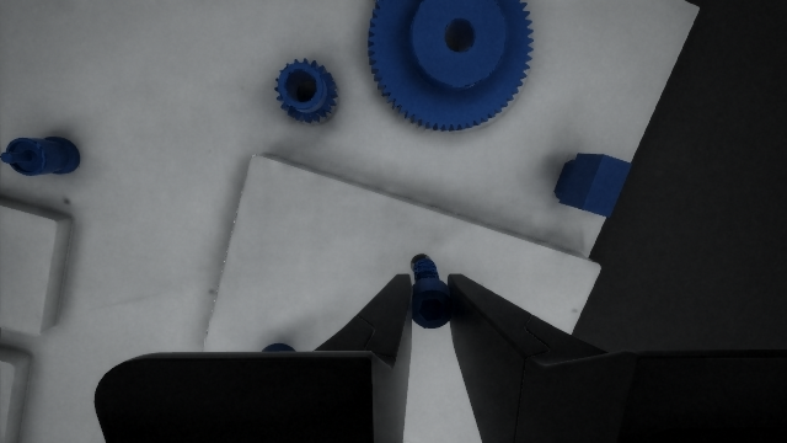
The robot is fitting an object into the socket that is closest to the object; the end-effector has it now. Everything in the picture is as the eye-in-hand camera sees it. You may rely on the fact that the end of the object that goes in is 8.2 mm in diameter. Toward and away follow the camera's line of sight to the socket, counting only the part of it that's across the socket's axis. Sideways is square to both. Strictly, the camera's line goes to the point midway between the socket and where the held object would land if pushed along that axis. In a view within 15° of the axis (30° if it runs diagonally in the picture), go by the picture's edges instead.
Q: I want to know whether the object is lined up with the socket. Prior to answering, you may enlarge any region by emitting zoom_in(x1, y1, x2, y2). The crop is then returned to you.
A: zoom_in(340, 200, 470, 330)
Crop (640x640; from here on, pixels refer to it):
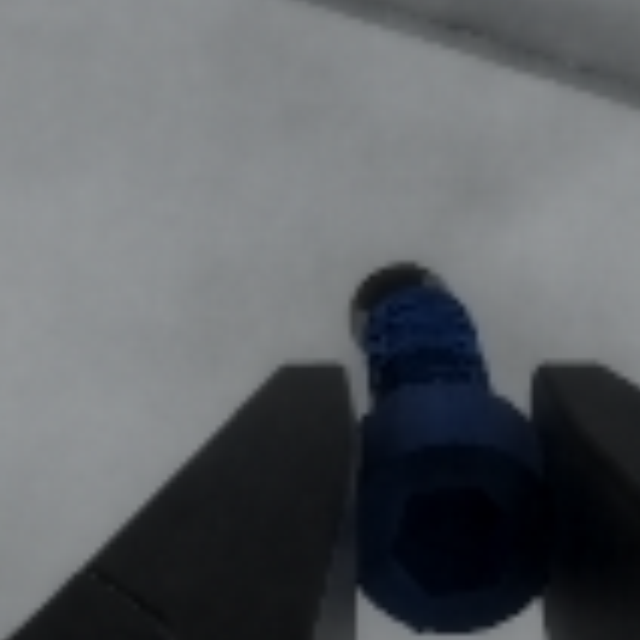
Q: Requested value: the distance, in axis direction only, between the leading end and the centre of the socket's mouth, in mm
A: 17 mm
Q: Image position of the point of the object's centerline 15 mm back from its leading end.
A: (437,432)
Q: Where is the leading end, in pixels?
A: (418,334)
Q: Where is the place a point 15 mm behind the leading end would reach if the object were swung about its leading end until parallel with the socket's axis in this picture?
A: (456,413)
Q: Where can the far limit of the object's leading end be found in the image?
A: (440,381)
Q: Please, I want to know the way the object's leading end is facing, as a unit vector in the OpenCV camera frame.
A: [0.00, -0.29, 0.96]
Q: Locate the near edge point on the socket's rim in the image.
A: (380,269)
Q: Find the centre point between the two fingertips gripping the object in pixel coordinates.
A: (419,445)
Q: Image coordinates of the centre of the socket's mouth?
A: (402,316)
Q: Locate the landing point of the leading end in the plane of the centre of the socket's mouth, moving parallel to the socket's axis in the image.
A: (384,263)
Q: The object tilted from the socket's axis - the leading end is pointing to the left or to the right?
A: right
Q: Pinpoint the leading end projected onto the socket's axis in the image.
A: (438,393)
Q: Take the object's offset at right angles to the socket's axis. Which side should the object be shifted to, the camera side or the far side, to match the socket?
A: The far side, 5 mm.
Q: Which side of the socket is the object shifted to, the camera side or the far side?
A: The camera side, 5 mm.
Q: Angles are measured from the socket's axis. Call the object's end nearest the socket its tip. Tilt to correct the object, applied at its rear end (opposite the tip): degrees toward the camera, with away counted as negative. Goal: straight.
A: 2°
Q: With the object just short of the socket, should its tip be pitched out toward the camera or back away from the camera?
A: Back away from the camera
